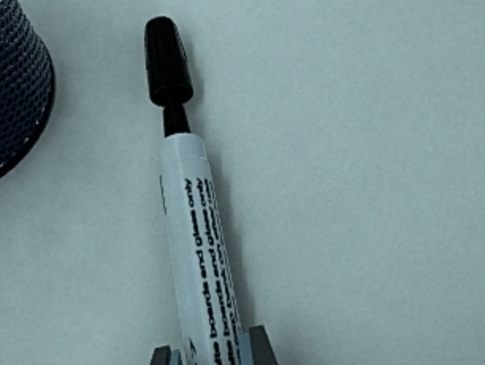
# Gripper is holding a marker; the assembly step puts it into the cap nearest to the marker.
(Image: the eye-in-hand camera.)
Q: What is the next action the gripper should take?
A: It's lined up and straight, so guide it straight in.
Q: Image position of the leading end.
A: (171, 95)
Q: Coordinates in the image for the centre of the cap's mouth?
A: (172, 95)
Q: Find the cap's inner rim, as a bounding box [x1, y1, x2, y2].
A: [153, 85, 191, 106]
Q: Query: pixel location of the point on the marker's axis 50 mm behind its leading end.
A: (194, 229)
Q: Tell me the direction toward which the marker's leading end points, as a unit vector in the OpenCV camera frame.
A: [-0.17, -0.82, 0.55]
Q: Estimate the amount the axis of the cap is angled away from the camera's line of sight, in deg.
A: 58°
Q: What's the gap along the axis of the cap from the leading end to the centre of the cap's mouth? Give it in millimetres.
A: 0.9 mm
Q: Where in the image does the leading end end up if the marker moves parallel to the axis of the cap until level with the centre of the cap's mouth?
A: (170, 93)
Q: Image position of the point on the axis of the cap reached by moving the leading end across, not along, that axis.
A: (172, 98)
